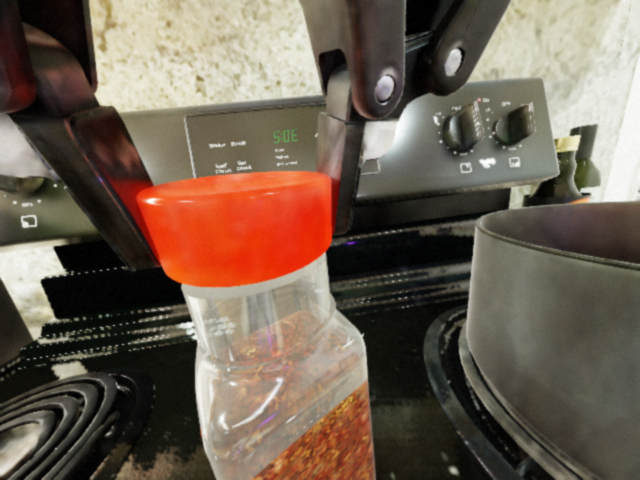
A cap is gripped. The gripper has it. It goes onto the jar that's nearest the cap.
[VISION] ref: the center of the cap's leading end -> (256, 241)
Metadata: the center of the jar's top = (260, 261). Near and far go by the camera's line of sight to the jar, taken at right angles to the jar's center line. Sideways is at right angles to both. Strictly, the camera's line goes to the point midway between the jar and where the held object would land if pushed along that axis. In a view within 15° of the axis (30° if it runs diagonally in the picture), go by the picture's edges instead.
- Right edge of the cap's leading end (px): (326, 228)
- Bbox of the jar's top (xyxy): [180, 242, 325, 297]
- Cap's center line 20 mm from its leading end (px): (246, 185)
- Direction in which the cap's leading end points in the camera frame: [0.04, 0.91, 0.40]
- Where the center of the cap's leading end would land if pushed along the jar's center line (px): (260, 261)
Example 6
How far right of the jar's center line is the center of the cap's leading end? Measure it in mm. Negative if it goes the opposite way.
+0.2
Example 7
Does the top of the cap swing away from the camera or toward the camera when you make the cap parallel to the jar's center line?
Away
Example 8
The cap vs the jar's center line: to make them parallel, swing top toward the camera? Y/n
No
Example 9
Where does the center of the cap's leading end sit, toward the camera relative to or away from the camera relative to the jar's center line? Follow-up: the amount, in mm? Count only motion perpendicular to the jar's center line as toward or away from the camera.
Away, 0.1 mm
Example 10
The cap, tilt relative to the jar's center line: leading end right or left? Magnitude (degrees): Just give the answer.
Left, 0.9 degrees
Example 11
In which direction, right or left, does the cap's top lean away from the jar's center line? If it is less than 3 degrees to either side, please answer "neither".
neither
